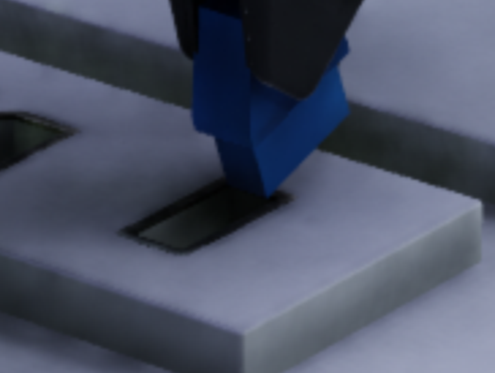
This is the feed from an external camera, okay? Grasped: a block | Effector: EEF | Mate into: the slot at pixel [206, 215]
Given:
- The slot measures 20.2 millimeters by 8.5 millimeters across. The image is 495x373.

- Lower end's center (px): (289, 148)
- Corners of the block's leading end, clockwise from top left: (310, 99), (350, 112), (267, 198), (227, 185)
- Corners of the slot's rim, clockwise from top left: (129, 233), (229, 181), (281, 198), (182, 250)
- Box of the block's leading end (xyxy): [227, 99, 350, 198]
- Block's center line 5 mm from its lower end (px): (280, 119)
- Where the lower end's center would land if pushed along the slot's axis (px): (289, 185)
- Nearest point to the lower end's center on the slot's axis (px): (205, 178)
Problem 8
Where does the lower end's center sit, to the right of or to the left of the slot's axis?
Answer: Right
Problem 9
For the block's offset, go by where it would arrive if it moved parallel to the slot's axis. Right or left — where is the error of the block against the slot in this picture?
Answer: Right
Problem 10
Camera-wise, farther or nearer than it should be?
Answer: Farther
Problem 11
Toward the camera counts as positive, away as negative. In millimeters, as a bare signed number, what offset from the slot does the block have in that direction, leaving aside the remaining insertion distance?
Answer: -9.4
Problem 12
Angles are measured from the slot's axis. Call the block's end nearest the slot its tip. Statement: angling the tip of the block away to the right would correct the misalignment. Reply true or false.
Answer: false
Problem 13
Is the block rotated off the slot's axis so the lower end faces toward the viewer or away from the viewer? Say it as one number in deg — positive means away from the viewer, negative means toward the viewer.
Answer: 16
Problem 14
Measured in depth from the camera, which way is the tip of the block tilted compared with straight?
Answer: Away from the camera
